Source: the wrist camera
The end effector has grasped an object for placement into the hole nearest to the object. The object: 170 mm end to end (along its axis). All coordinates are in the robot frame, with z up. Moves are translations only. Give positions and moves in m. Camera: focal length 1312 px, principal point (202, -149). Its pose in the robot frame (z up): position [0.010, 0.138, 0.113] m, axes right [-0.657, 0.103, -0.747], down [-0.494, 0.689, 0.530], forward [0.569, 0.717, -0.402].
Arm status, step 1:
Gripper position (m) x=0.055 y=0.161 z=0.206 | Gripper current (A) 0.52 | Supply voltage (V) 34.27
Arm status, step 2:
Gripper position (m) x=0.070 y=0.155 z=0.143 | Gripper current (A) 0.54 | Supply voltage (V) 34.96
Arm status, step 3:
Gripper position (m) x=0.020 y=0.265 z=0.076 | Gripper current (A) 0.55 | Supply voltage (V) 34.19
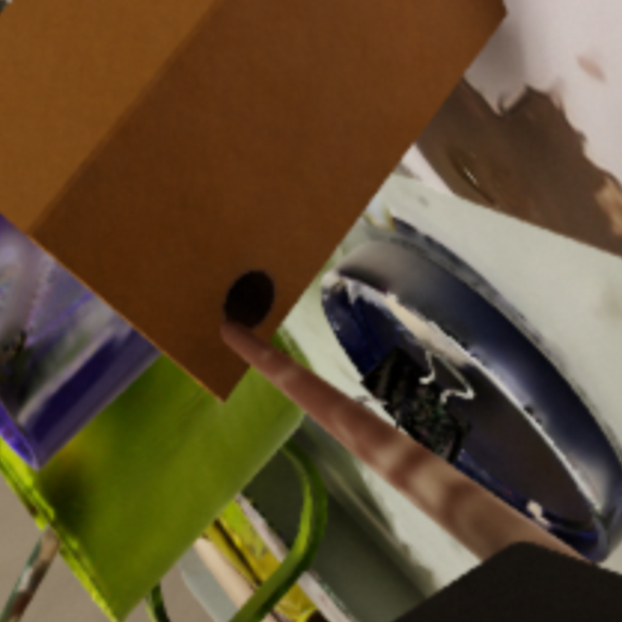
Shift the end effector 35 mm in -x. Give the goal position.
x=-0.015 y=0.265 z=0.076

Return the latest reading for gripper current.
0.55 A

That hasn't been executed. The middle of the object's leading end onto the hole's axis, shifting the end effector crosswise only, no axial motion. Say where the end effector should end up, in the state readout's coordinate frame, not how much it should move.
x=0.020 y=0.266 z=0.071
